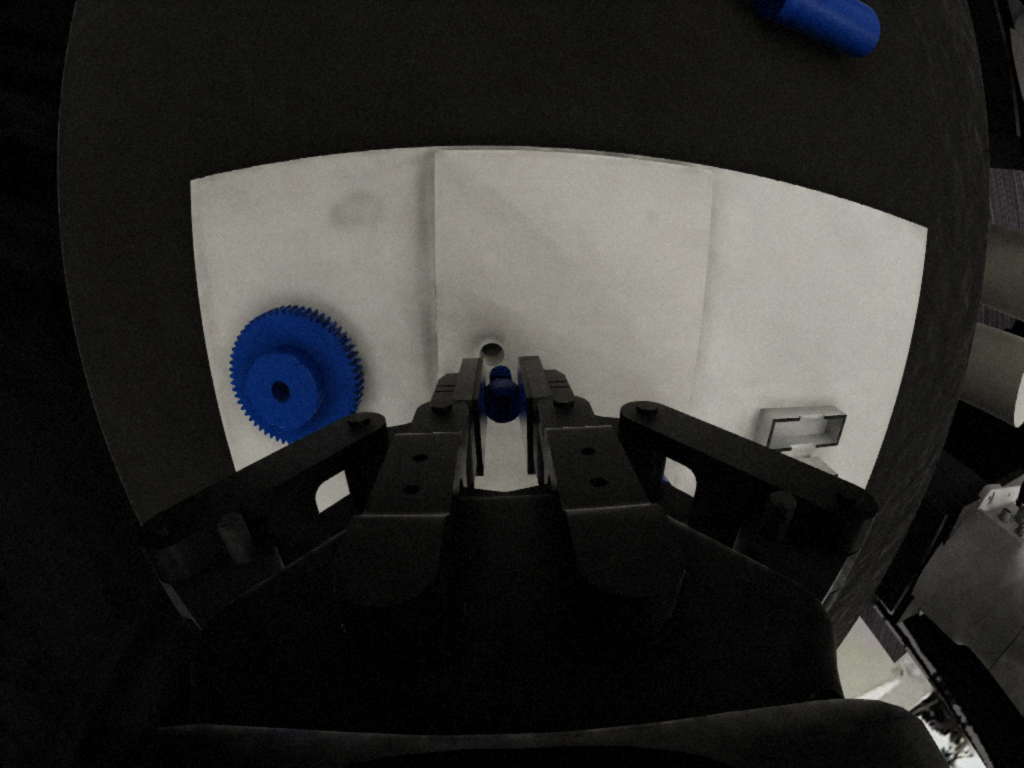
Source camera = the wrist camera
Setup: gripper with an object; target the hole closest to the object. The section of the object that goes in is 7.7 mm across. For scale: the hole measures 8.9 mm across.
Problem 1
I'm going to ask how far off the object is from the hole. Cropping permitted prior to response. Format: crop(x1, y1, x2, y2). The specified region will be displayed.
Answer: crop(450, 320, 550, 420)
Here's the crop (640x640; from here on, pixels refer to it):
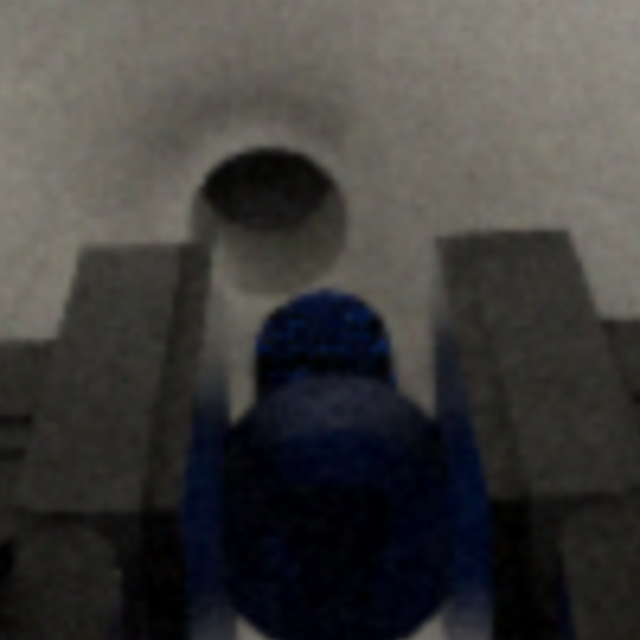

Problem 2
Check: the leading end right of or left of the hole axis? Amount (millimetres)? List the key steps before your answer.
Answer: Leading end at x=322, y=353, hole at x=268, y=225
Gap along the axis ≈ 7.9 mm
Pushed straight in, it lands at x=318, y=307
Its miss has a component of 44.3 px right
Scale that way ≈ 17.03 px/mm
Offset = 44.3 / 17.03 = 2.6 mm
Answer: Right, 2.6 mm

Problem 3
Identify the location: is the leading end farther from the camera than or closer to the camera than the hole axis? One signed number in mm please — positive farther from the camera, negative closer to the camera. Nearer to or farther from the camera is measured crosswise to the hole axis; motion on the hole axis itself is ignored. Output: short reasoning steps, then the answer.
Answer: Leading end at x=322, y=353, hole at x=268, y=225
Gap along the axis ≈ 7.9 mm
Pushed straight in, it lands at x=318, y=307
Its miss has a component of 85.8 px farther from the camera
Scale that way ≈ 16.17 px/mm
Offset = 85.8 / 16.17 = 5.3 mm
Answer: 5.3

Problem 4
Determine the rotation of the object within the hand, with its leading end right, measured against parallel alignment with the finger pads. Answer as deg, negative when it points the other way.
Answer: -1
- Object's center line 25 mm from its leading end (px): x=338, y=535
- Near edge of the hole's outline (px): x=262, y=151
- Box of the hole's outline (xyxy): [191, 151, 345, 298]
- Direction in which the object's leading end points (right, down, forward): [-0.05, -0.37, 0.93]
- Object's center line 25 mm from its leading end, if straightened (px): x=339, y=531
